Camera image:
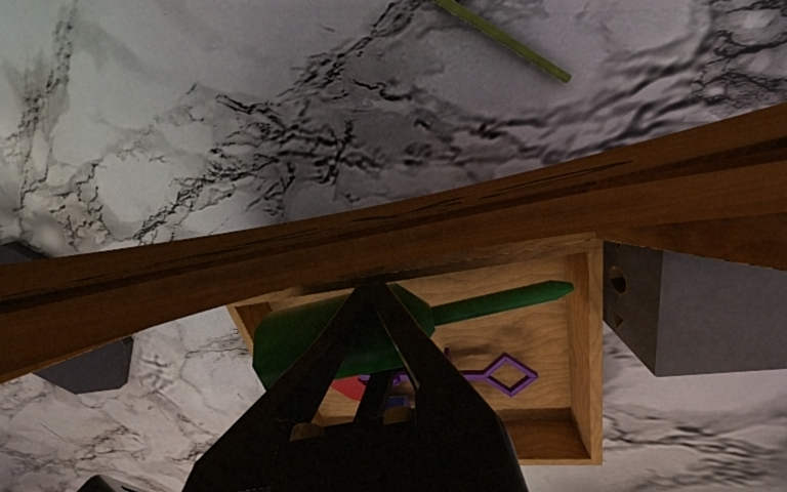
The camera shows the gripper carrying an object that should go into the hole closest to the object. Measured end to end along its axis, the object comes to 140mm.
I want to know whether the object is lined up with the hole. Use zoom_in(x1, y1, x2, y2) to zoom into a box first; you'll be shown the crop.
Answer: zoom_in(470, 220, 640, 390)
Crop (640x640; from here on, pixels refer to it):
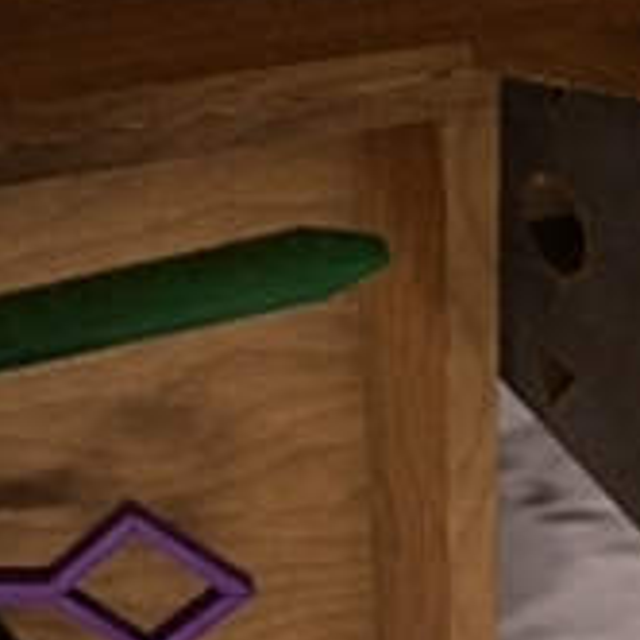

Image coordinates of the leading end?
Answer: [382, 249]

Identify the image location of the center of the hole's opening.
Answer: [553, 225]

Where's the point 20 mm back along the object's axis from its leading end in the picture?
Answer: [207, 287]

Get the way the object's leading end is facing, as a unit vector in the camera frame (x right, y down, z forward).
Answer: [0.96, -0.24, -0.11]

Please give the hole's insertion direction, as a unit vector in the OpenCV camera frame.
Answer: [0.96, -0.19, -0.23]

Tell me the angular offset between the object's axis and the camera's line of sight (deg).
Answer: 66

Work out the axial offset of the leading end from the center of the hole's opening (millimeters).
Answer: 19.5

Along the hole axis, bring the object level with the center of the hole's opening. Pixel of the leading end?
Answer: [576, 222]

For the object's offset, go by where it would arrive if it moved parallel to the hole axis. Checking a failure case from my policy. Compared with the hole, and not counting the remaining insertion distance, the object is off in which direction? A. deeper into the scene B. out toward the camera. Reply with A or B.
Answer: B

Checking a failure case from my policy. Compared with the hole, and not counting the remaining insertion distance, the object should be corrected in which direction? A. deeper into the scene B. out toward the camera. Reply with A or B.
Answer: A

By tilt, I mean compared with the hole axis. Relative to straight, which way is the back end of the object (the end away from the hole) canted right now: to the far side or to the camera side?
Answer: Camera side

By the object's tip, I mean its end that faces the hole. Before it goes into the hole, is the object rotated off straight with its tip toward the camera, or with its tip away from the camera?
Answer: It's rotated with its tip away from the camera.

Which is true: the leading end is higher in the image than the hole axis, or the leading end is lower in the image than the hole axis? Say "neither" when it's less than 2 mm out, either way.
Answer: neither

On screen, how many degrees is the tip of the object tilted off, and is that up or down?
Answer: 5°, up

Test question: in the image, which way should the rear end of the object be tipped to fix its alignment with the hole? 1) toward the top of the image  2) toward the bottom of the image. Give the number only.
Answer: 1

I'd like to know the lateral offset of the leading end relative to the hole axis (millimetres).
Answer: 4.8
